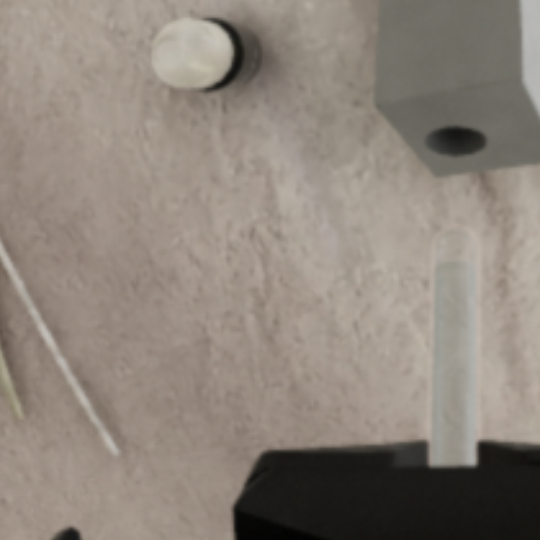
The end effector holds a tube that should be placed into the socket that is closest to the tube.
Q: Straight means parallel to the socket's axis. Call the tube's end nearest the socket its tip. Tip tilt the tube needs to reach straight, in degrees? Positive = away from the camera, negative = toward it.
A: -3°
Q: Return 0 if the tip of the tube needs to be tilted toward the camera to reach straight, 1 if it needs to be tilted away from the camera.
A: 0
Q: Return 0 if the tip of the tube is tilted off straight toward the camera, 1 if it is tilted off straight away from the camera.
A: 1
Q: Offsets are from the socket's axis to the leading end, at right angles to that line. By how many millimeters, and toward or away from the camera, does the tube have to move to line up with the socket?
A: 2 mm away from the camera.
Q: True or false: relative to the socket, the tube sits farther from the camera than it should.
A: False
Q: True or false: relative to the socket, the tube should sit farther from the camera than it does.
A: True
